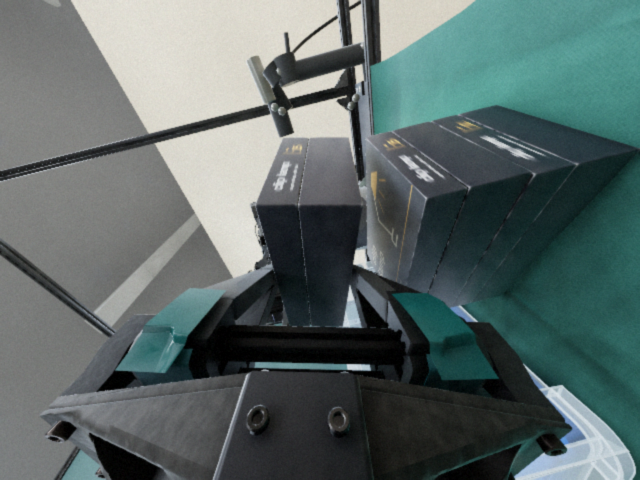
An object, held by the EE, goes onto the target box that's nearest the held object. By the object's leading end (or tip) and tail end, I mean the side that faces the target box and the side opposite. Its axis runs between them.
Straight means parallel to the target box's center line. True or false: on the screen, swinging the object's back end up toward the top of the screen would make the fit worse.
True
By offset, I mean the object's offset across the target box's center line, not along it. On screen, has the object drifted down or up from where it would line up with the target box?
Up
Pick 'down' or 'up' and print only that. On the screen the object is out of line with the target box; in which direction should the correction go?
down
